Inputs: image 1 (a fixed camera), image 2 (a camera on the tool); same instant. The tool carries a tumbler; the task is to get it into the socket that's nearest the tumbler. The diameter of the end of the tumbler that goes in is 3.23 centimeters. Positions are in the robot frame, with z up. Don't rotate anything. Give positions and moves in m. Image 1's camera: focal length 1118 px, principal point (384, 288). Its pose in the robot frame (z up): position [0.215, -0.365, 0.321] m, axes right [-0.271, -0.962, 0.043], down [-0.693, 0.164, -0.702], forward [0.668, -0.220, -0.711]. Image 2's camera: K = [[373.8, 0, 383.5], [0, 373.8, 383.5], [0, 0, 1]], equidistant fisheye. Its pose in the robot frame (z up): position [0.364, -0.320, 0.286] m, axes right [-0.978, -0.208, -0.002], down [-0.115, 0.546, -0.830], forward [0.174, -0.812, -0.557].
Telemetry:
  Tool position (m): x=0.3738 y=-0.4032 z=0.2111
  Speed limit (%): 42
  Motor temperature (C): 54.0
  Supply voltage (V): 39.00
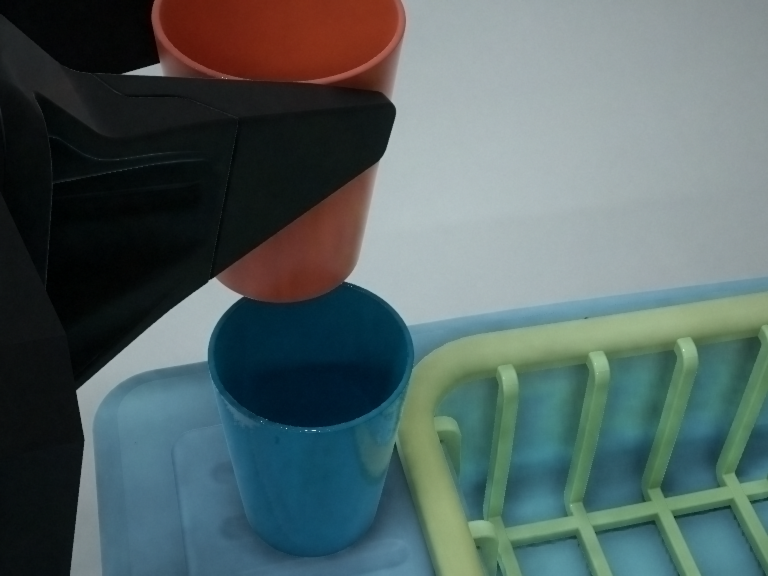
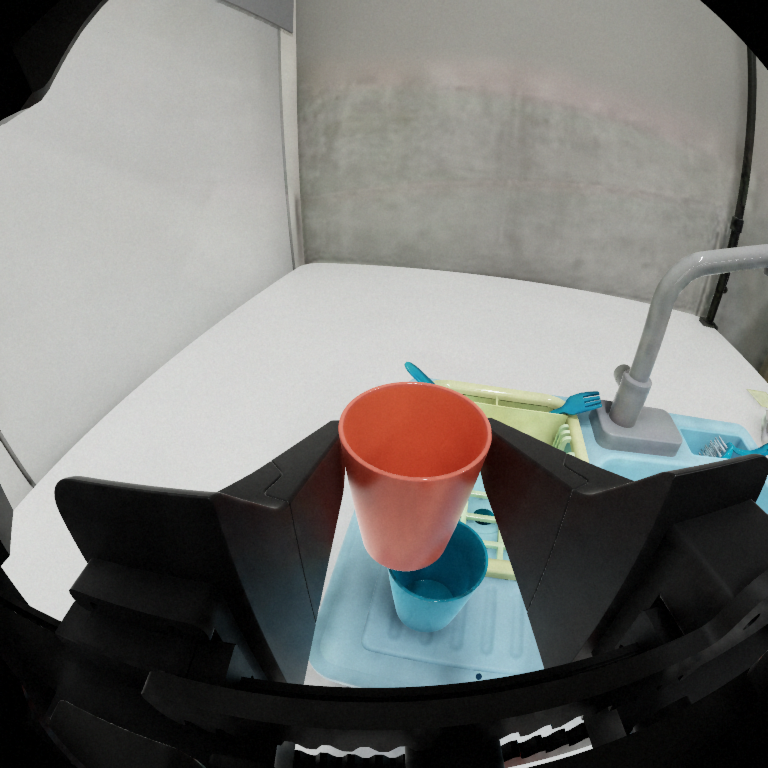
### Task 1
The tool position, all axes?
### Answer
x=0.3738 y=-0.4032 z=0.2111
